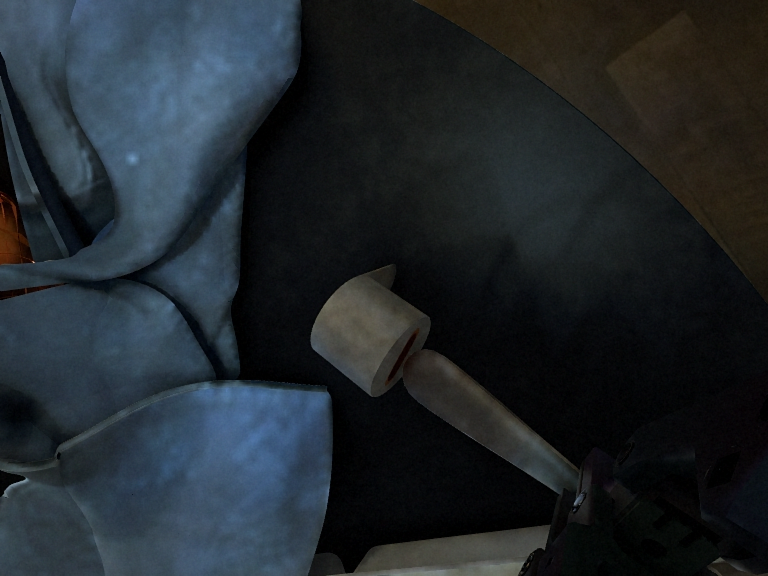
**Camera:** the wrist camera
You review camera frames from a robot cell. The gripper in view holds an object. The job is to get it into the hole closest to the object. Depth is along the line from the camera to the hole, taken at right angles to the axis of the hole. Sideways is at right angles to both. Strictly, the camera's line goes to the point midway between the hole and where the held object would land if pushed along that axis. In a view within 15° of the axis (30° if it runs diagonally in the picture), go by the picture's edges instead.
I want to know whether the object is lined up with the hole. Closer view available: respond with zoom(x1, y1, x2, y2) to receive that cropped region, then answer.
zoom(350, 280, 590, 520)
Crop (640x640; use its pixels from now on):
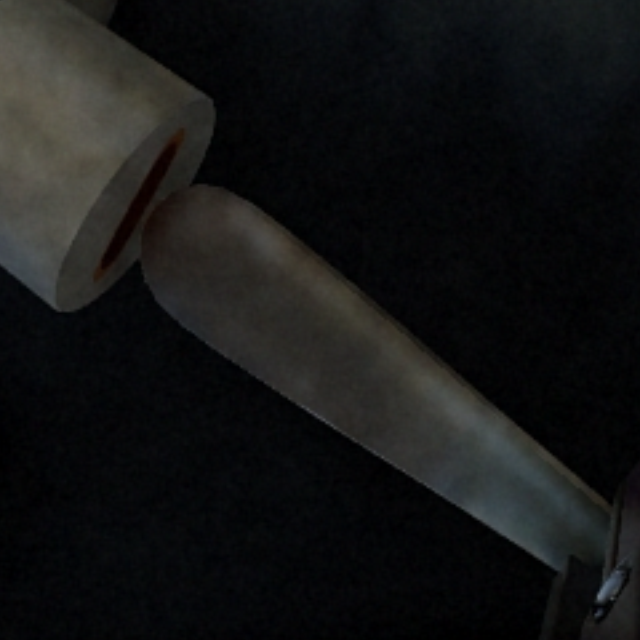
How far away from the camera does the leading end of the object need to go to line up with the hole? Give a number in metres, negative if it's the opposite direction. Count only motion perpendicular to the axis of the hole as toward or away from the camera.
-0.005
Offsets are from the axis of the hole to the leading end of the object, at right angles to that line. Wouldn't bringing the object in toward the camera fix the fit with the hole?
Yes
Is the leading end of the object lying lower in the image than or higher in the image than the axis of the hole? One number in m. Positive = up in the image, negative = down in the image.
0.000
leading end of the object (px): (149, 214)
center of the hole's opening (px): (138, 206)
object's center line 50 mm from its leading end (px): (451, 440)
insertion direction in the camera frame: [-0.76, -0.52, 0.39]
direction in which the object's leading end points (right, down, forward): [-0.76, -0.52, 0.40]
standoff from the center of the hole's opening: 0.001 m
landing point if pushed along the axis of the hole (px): (146, 212)
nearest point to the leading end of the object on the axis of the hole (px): (141, 208)
